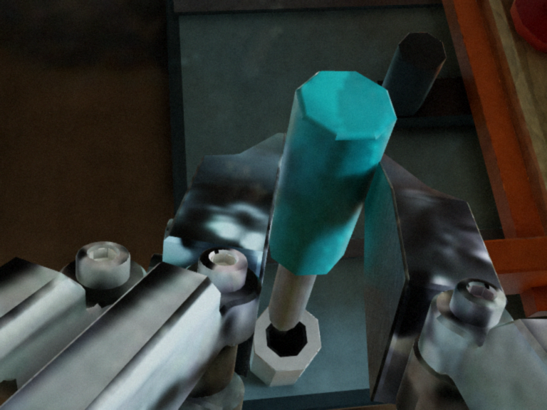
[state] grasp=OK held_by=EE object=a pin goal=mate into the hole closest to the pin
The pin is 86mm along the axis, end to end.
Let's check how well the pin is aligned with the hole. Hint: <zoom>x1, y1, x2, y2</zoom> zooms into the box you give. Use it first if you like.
<zoom>200, 230, 360, 390</zoom>
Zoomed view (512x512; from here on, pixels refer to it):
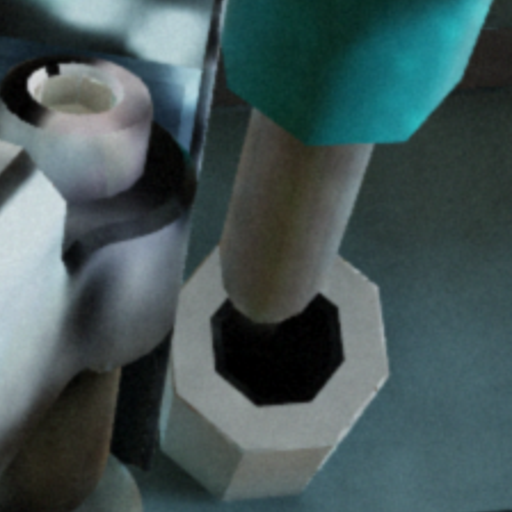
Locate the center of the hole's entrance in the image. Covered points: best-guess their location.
(277, 339)
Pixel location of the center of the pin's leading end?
(263, 297)
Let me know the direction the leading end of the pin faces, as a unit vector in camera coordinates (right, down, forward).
[-0.12, 0.60, 0.79]
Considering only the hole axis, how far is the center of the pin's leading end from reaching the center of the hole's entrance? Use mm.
Unclear when looking along the axis: probably 14 to 35 mm. A side view would settle it.
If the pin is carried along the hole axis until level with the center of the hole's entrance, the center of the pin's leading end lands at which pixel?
(241, 358)
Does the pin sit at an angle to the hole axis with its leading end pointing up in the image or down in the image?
Down
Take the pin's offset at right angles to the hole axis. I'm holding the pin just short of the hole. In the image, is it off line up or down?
down
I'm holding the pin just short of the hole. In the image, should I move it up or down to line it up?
up
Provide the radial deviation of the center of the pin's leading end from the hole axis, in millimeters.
4.1
